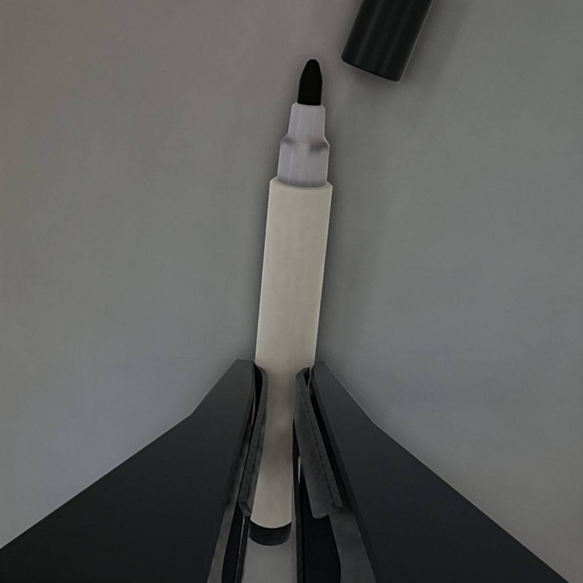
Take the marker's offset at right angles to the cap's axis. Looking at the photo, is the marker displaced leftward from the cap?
Yes

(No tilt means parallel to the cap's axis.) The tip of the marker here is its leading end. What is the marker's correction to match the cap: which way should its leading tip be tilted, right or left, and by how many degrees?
Right, 15 degrees

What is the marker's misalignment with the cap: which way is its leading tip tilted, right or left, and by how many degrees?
Left, 15 degrees

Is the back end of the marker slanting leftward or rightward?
It slants rightward.
